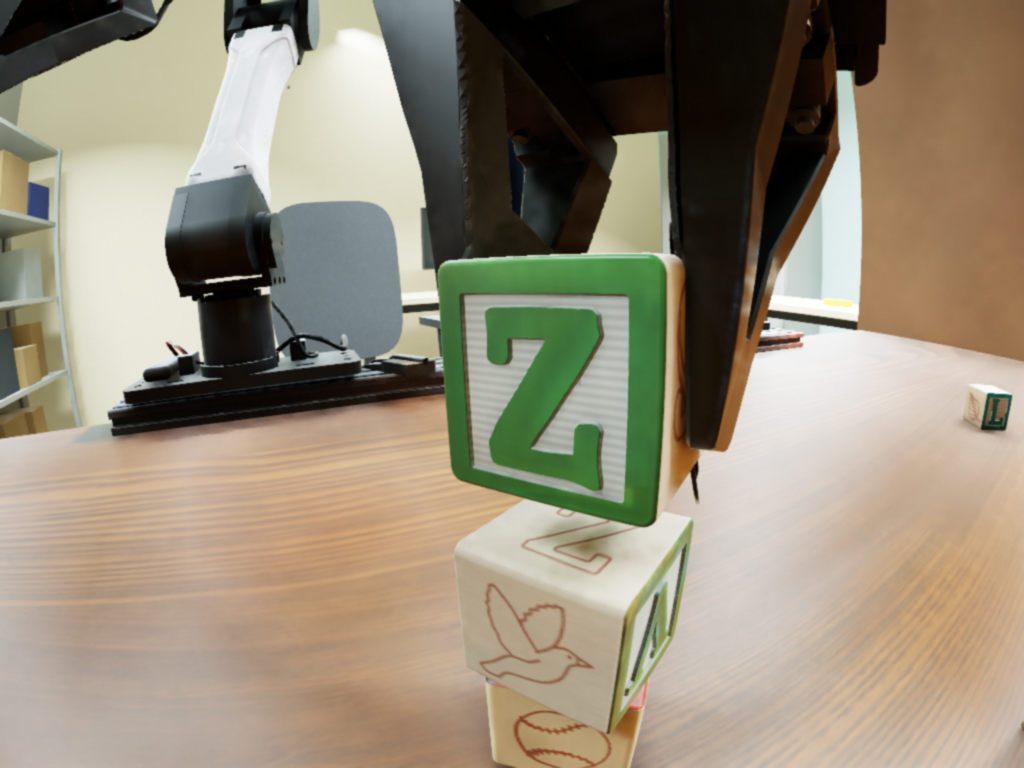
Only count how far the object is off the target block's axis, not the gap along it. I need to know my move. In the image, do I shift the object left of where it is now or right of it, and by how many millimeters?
Left of it, 1.4 mm
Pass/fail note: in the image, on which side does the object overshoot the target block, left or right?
Right
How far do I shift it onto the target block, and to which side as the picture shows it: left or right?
1.4 mm to the left
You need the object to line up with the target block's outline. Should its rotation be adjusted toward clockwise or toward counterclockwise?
It should be adjusted toward clockwise.
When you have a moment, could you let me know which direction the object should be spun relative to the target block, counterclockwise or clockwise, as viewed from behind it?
Clockwise
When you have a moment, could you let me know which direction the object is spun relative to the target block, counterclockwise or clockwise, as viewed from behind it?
Counterclockwise
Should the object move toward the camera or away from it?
away
